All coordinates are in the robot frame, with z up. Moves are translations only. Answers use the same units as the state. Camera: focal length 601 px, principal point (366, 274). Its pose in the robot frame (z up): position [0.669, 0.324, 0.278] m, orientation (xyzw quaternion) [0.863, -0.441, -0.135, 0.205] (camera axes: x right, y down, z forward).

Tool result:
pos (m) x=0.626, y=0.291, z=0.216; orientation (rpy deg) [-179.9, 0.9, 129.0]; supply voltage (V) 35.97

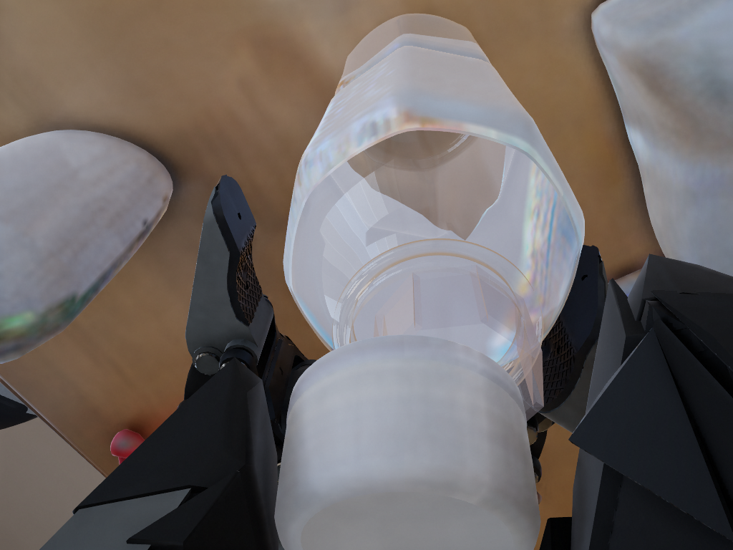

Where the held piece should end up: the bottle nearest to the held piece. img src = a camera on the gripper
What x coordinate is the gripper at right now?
0.626
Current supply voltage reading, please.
35.97 V
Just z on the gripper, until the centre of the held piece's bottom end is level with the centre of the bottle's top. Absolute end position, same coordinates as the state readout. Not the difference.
x=0.626, y=0.291, z=0.210
